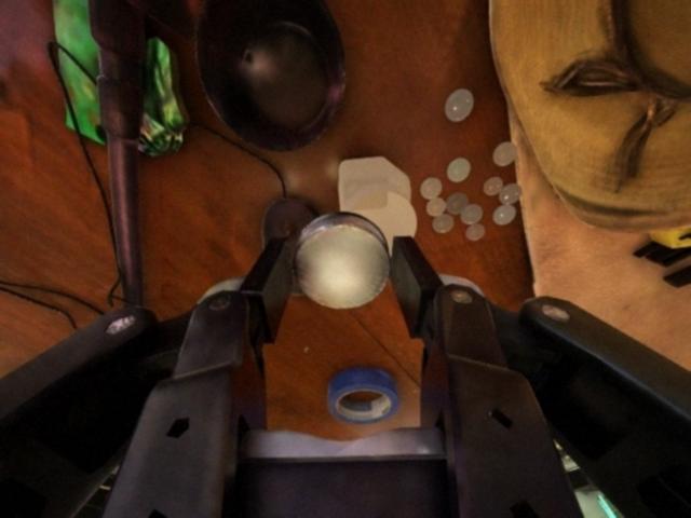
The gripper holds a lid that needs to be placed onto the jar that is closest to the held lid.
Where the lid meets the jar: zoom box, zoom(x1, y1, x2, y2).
zoom(200, 120, 470, 390)
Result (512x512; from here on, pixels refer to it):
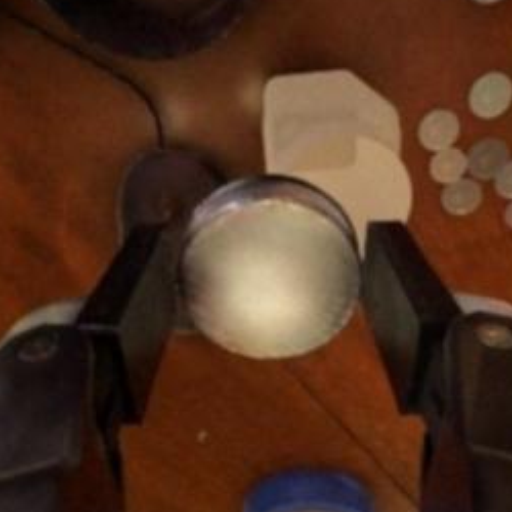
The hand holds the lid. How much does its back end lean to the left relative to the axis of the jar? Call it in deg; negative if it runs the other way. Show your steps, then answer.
Leading end at (269, 260)
10 mm back along its center line: (269, 281)
If it were straight, that would be at (269, 282)
The difference has a component of 0.1 px to the right
At about 4.39 px/mm, that's 0.1 / 4.39 = 0.0 mm
Its back end leans asin(0.0 / 10) = 0° that way
So: 0
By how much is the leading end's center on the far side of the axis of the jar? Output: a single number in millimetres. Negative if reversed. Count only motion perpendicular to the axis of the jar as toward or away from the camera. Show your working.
Leading end at (269, 260), jar at (343, 206)
Gap along the axis ≈ 18.6 mm
Pushed straight on, it lands at (270, 229)
Its miss has a component of 9.9 px further from the camera
Scale that way ≈ 3.29 px/mm
Offset = 9.9 / 3.29 = 3.0 mm
So: 3.0
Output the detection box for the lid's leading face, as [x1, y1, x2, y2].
[181, 173, 357, 332]
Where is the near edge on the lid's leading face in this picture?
(250, 175)
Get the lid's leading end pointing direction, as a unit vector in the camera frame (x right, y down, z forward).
[-0.01, -0.48, 0.88]
